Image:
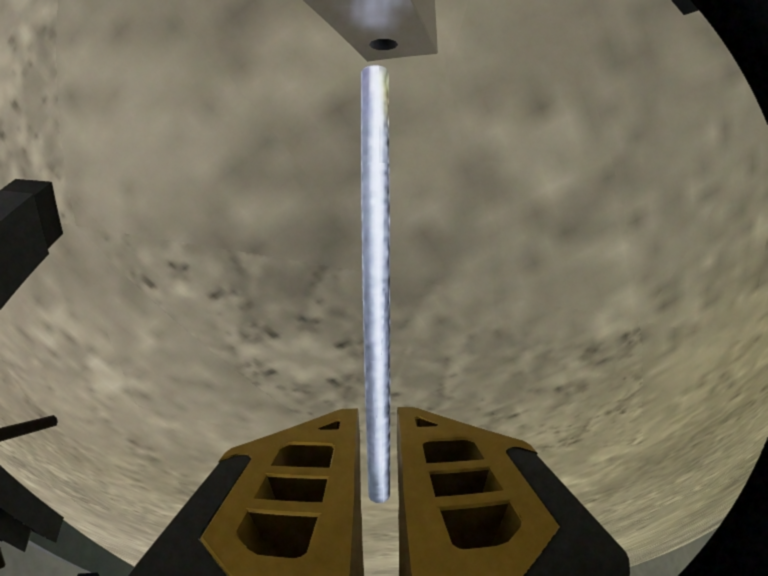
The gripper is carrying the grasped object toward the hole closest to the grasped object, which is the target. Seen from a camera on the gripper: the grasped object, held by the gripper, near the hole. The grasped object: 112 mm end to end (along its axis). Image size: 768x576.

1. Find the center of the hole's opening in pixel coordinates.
(383, 44)

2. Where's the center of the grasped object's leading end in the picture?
(374, 69)

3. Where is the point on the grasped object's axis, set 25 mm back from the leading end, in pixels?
(375, 175)

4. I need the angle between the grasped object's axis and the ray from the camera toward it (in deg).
69

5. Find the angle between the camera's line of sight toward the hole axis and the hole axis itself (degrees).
64

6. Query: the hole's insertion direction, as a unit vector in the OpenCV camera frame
[-0.01, -0.98, -0.19]

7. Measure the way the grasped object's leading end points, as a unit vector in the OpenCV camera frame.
[-0.01, -0.98, -0.20]

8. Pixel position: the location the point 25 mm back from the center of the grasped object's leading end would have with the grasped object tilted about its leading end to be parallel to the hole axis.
(375, 175)

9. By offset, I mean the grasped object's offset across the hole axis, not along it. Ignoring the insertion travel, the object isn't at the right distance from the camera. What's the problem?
It's too close to the camera.

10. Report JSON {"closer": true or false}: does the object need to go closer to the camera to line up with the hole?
{"closer": false}

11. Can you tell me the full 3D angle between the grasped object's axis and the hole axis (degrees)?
1
